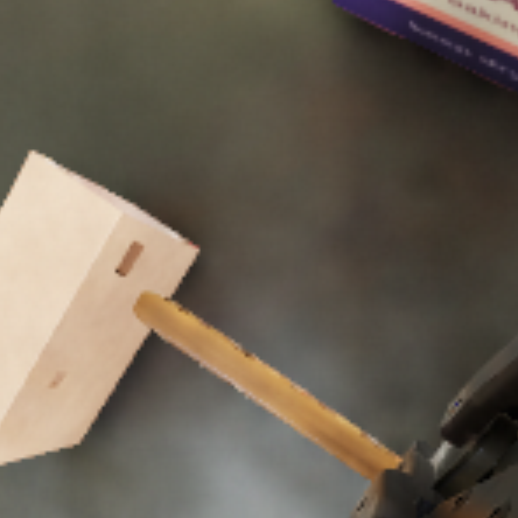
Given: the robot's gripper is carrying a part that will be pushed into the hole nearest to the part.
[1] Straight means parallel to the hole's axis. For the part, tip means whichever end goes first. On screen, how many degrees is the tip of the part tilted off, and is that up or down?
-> 2°, down

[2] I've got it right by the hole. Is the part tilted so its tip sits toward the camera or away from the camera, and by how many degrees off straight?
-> Tip toward the camera, 4°

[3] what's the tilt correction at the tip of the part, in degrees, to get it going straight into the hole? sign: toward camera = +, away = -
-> -4°

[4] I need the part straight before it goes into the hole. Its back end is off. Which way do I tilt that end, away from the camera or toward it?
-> Toward the camera.

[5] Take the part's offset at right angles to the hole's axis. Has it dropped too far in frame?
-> Yes

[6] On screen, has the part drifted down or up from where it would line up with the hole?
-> Down

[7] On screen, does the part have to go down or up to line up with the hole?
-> Up
